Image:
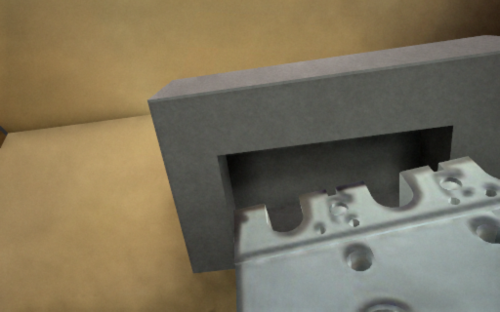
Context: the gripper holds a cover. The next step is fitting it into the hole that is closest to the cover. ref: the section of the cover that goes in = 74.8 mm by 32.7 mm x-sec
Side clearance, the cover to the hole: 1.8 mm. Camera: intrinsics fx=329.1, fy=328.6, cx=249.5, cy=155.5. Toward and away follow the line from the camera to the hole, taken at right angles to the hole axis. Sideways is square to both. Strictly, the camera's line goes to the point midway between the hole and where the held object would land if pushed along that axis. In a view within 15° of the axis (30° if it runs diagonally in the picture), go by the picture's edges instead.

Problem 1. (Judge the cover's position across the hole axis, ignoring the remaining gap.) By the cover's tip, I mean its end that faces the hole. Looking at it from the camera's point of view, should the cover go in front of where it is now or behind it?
behind

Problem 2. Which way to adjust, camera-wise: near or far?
Far.

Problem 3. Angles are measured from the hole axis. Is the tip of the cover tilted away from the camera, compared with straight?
No

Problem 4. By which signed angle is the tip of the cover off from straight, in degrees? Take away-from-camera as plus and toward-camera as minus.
-11.5°

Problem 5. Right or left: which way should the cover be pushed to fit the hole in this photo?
It should be pushed to the left.

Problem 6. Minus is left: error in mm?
7.7 mm

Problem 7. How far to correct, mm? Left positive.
7.7 mm

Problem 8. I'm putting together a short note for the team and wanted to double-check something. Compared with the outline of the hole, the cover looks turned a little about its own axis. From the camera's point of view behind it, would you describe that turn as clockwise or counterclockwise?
Counterclockwise

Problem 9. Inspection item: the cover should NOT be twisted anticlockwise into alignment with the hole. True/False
True
